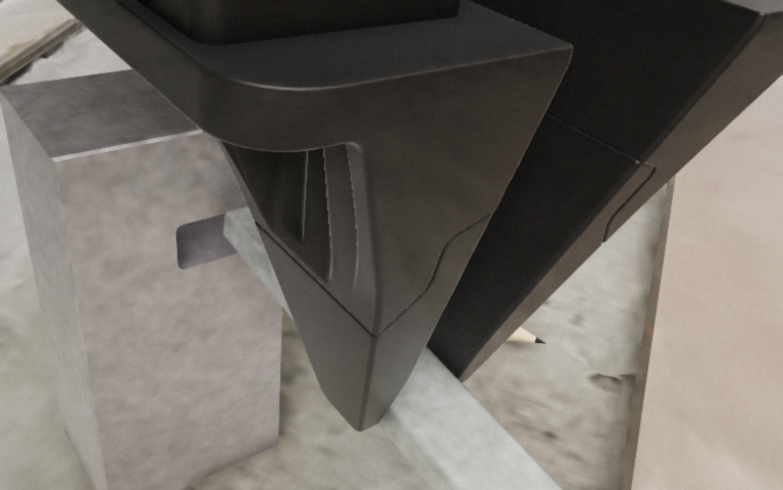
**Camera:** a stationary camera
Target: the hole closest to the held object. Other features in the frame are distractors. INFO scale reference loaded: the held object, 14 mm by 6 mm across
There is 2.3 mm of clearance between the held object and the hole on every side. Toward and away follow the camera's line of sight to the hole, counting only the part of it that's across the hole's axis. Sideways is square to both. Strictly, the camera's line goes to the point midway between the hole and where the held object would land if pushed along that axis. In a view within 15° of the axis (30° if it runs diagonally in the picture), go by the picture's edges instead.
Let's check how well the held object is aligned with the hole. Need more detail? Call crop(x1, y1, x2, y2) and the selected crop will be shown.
crop(160, 80, 400, 320)
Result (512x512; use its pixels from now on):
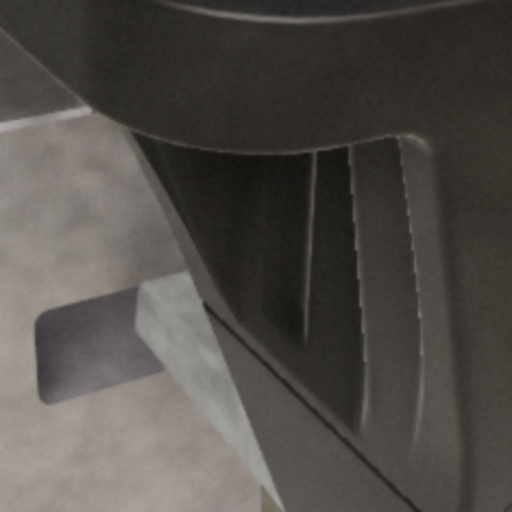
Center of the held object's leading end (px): (201, 289)
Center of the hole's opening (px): (128, 336)
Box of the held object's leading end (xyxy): [130, 247, 270, 331]
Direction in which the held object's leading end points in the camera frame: [-0.59, -0.57, 0.57]
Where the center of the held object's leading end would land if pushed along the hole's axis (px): (178, 266)
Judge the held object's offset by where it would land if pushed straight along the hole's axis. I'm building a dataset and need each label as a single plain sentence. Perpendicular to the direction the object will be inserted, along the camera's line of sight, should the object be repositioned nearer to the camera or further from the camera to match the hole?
It should be repositioned further from the camera.
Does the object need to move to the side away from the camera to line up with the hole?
Yes
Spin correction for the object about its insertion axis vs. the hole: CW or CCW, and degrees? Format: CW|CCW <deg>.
CCW 2
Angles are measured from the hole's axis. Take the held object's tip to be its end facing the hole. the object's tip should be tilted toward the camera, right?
no
